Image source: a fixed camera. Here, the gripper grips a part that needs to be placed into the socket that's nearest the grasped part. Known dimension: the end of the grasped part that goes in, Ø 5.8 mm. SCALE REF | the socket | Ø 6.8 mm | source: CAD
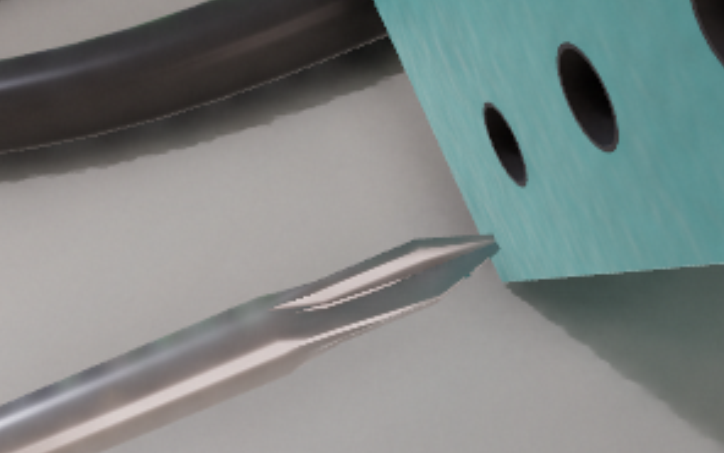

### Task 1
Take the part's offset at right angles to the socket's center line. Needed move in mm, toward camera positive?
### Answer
3.5 mm
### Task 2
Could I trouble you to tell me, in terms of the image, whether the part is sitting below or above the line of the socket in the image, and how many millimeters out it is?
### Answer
Below, 6.4 mm
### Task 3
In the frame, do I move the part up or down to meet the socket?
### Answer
up
